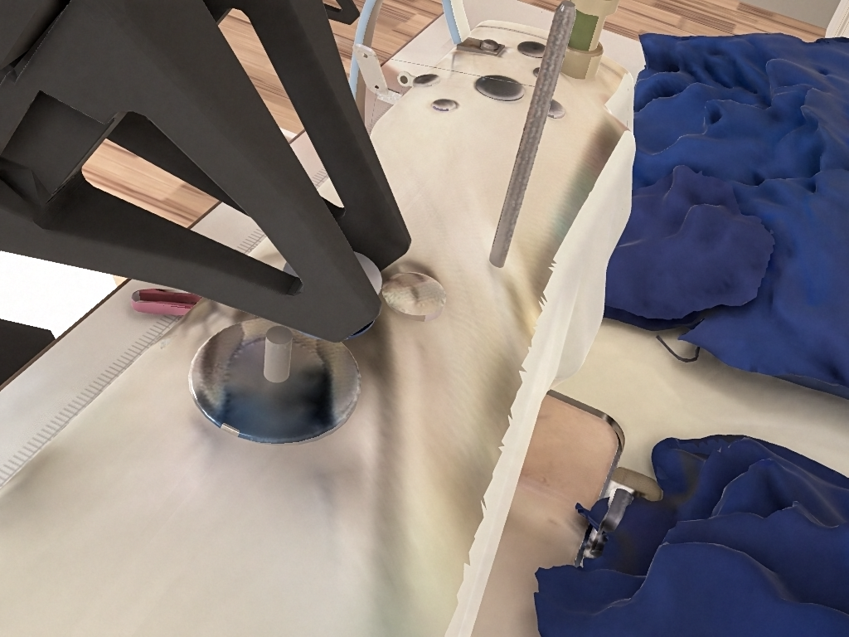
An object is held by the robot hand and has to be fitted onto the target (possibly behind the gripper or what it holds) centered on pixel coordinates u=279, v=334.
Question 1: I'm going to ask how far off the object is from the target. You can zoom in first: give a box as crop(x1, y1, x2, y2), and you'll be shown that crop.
crop(210, 220, 430, 440)
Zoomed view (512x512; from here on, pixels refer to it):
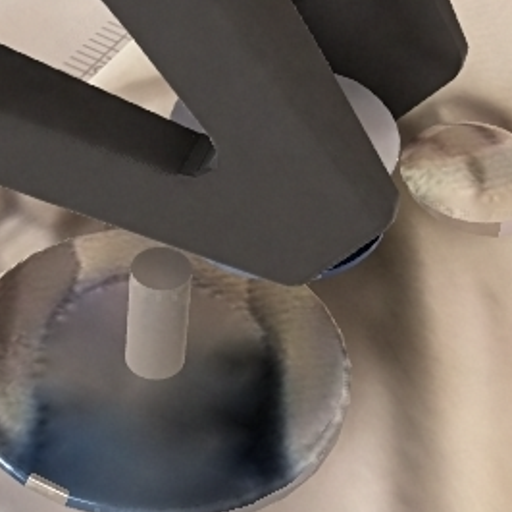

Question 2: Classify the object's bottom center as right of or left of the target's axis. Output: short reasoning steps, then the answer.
Bottom at (277, 202), target at (161, 268)
Gap along the axis ≈ 3.4 mm
Pushed straight on, it lands at (274, 228)
Its miss has a component of 108.3 px right
Scale that way ≈ 10.81 px/mm
Offset = 108.3 / 10.81 = 10.0 mm
=> right

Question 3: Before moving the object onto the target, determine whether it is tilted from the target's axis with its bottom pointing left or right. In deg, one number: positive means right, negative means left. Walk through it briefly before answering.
Bottom at (277, 202)
10 mm back along its center line: (286, 121)
If it were straight, that would be at (287, 121)
The difference has a component of 0.4 px left
At about 11.11 px/mm, that's 0.4 / 11.11 = 0.0 mm
Its top leans asin(0.0 / 10) = 0° that way
=> 0

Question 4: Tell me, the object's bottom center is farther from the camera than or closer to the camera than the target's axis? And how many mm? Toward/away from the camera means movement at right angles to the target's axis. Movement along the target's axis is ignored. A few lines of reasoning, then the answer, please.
Bottom at (277, 202), target at (161, 268)
Gap along the axis ≈ 3.4 mm
Pushed straight on, it lands at (274, 228)
Its miss has a component of 50.3 px farther from the camera
Scale that way ≈ 7.49 px/mm
Offset = 50.3 / 7.49 = 6.7 mm
=> farther, 6.7 mm
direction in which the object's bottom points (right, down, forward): [-0.16, 0.72, 0.67]
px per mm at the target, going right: 11.0
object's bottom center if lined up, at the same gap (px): (163, 241)
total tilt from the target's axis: 0 degrees
